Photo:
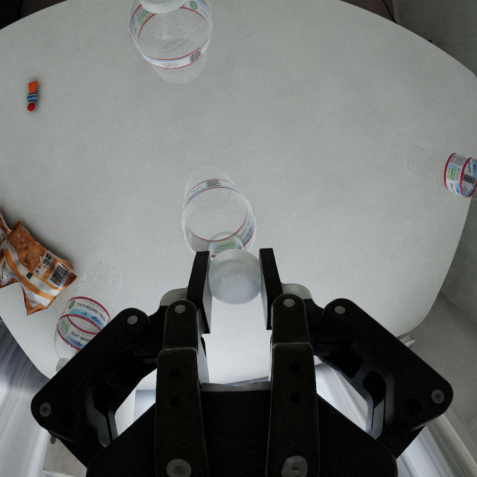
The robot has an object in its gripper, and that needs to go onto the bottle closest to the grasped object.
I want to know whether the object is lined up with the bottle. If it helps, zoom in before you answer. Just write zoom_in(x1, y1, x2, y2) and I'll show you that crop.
zoom_in(180, 210, 300, 330)
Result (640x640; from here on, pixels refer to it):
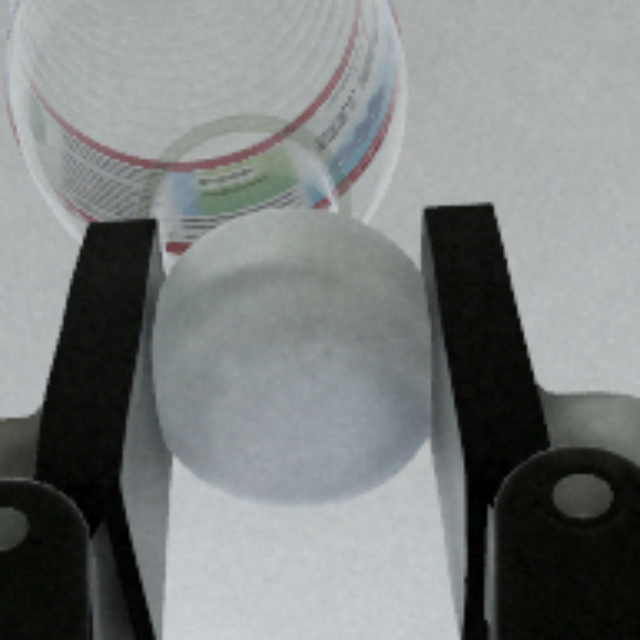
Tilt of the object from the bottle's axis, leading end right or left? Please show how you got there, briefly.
Leading end at x=294, y=336
10 mm back along its center line: x=294, y=388
If it were straight, that would be at x=313, y=395
The difference has a component of 16.5 px left
At about 10.8 px/mm, that's 16.5 / 10.8 = 1.5 mm
Its rear end leans asin(1.5 / 10) = 9° that way, so its leading end points right
So: Right
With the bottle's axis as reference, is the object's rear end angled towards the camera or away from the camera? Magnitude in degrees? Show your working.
Leading end at x=294, y=336
10 mm back along its center line: x=294, y=388
If it were straight, that would be at x=313, y=395
The difference has a component of 10.7 px towards the camera
At about 8.5 px/mm, that's 10.7 / 8.5 = 1.3 mm
Its rear end leans asin(1.3 / 10) = 7° that way, so its leading end points away from the camera
So: Towards, 7°
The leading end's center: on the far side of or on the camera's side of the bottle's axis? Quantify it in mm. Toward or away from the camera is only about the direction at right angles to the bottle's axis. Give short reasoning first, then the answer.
Leading end at x=294, y=336, bottle at x=257, y=256
Gap along the axis ≈ 28.5 mm
Pushed straight on, it lands at x=252, y=202
Its miss has a component of 52.7 px towards the camera
Scale that way ≈ 7.24 px/mm
Offset = 52.7 / 7.24 = 7.3 mm
So: Camera's side, 7.3 mm
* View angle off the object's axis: 29°
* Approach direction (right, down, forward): [-0.19, -0.43, 0.88]
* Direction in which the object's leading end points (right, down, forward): [-0.01, -0.36, 0.93]
